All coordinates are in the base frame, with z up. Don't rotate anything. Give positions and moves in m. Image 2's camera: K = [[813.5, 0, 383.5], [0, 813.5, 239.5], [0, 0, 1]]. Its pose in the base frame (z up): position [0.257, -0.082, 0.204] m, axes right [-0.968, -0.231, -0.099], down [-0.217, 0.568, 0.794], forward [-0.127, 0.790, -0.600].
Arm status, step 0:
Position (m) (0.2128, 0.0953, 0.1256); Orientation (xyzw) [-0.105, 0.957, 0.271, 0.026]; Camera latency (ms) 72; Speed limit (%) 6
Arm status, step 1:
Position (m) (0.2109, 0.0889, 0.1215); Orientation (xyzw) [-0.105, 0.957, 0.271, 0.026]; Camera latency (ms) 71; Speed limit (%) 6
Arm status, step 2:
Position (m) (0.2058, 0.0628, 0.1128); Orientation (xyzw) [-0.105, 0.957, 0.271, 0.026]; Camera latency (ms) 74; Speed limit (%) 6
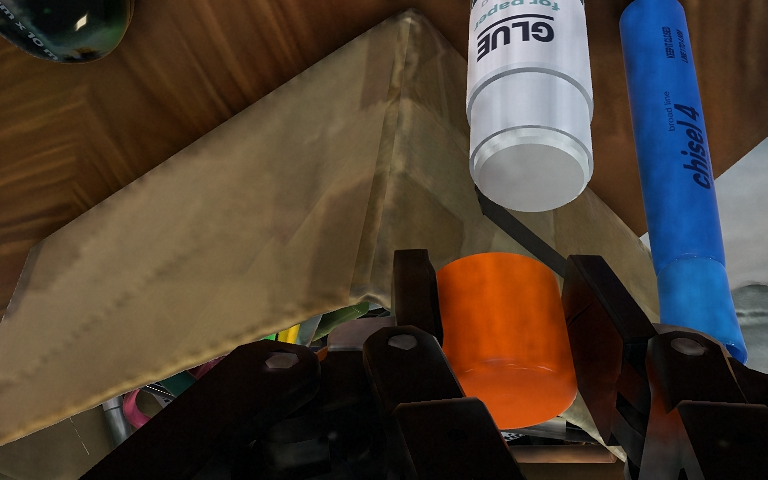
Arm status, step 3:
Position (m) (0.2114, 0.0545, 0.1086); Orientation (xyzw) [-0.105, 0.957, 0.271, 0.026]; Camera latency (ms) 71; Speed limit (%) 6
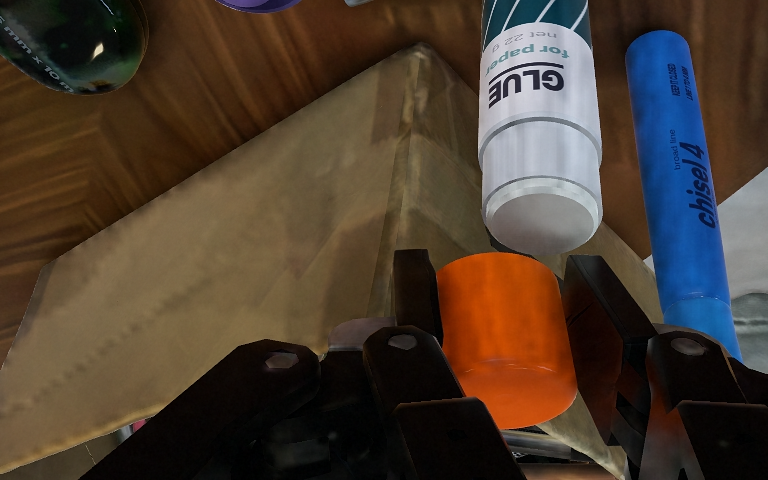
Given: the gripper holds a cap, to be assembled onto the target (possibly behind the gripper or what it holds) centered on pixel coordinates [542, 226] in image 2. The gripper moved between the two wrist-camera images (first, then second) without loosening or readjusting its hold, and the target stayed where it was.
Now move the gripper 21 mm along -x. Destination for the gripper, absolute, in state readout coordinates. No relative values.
(0.1904, 0.0545, 0.1086)
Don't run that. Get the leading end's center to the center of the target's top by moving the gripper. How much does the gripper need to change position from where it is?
(-0.0068, -0.0116, -0.0106)
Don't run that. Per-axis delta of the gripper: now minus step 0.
(-0.0014, -0.0408, -0.0170)
